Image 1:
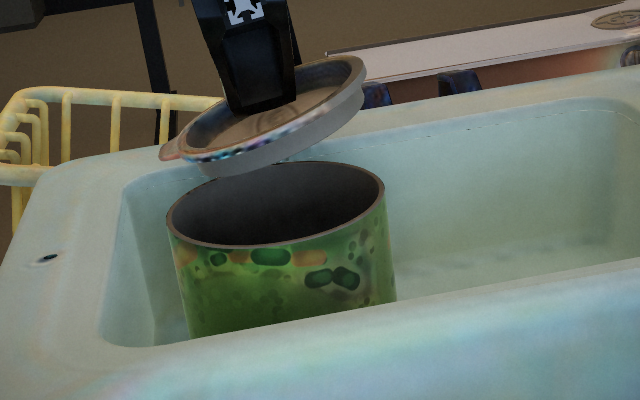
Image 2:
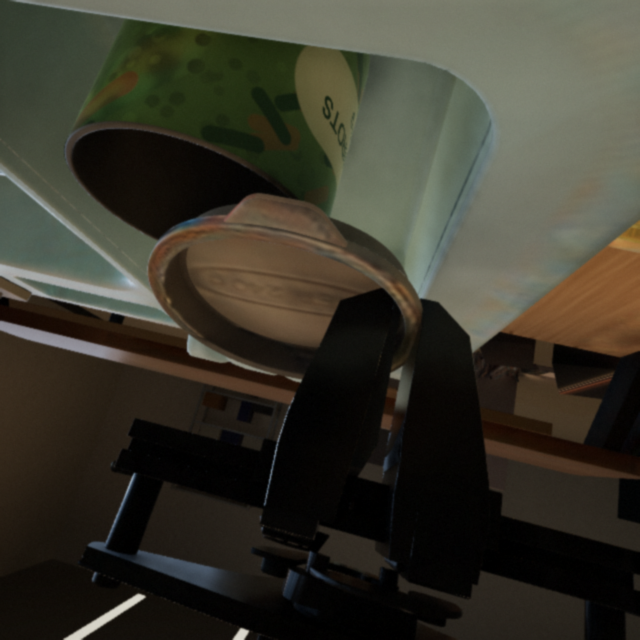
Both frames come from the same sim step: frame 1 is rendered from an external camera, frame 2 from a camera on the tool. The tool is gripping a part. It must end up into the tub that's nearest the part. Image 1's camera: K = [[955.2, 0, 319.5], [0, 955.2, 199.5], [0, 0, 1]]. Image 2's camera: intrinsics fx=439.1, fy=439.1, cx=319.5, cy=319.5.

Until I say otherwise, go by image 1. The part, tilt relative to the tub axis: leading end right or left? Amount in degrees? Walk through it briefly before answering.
Leading end at (279, 131)
10 mm back along its center line: (265, 102)
If it were straight, that would be at (274, 100)
The difference has a component of 8.9 px left
At about 3.33 px/mm, that's 8.9 / 3.33 = 2.7 mm
Its tail end leans asin(2.7 / 10) = 16° that way, so its leading end points right
Answer: right, 16 deg
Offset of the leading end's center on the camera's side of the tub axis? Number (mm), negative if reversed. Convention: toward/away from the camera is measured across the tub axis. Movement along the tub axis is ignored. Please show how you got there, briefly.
Image 1: leading end at (279, 131), tub at (275, 199)
Image 2: leading end at (292, 287), tub at (200, 215)
Let g be the gap along the axis, d the offset away from image 1's camera, and s the offset to the right in image 1
s ≈ 4.4 mm
In image 1 it looks 20.3 mm out along the axis: 0.93 g + 0.36 d = 20.3
In image 2 it looks 26.0 mm across the axis (right is positive): 0.91 d + 0.41 s = 26.0
Solving: g = 11.5 mm, d = 26.6 mm
Answer: -26.6
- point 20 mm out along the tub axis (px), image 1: (264, 132)
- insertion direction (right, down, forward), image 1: [0.13, 0.92, 0.37]
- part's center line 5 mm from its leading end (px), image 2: (287, 303)
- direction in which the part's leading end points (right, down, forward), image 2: [0.21, -0.83, 0.52]
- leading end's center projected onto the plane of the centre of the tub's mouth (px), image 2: (304, 246)
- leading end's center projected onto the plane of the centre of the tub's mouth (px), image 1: (284, 166)
